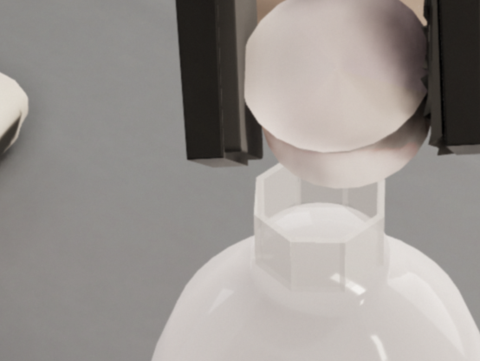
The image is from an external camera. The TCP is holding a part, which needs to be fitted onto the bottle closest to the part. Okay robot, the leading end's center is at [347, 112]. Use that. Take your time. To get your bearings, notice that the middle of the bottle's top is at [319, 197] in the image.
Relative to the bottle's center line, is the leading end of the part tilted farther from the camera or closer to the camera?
Farther
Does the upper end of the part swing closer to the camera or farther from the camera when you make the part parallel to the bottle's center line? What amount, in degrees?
19° farther
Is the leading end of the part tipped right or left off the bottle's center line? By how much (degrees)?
7° right
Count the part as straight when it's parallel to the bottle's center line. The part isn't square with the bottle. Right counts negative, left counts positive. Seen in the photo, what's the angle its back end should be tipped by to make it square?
-7°
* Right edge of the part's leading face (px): [433, 106]
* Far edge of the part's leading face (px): [343, 38]
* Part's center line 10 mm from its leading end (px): [340, 84]
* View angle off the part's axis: 30°
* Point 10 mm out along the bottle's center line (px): [319, 158]
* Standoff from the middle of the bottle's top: 21 mm
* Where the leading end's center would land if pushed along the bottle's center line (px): [347, 196]
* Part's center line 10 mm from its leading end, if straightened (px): [347, 70]
